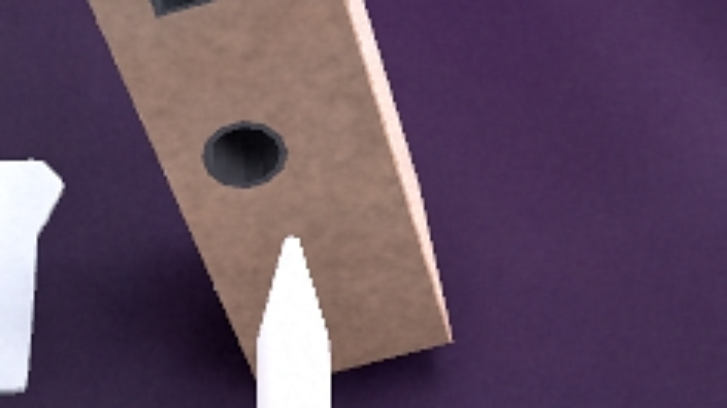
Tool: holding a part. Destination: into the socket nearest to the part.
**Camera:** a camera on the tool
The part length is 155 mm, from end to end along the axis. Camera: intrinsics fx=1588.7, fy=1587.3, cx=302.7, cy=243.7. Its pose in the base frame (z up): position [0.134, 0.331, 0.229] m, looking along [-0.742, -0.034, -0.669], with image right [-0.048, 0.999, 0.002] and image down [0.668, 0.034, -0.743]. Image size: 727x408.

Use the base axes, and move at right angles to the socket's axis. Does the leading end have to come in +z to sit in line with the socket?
No
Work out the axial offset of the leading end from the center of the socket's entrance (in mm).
25 mm
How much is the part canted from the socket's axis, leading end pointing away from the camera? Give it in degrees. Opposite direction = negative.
-13
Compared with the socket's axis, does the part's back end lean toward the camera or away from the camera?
Away
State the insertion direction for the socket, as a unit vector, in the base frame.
[-0.99, -0.13, 0.00]
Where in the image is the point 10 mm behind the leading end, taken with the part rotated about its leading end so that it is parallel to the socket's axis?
(298, 293)
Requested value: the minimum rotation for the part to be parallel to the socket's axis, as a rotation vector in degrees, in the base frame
[2, -13, 4]
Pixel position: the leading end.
(291, 238)
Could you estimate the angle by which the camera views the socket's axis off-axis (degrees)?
39°
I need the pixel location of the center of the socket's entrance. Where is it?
(244, 155)
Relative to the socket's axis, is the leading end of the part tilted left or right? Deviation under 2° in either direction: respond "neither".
Right
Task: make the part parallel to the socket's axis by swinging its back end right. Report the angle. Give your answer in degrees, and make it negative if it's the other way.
5
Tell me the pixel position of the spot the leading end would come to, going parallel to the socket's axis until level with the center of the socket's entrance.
(276, 117)
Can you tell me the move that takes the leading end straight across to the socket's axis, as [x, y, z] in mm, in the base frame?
[0.6, -4.5, -6.4]
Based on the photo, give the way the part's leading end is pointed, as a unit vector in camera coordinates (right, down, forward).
[-0.02, -0.82, 0.58]
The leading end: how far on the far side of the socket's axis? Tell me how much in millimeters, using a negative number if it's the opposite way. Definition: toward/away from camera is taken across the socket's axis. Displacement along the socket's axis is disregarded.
-6
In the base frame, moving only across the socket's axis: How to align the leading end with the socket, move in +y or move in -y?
-y
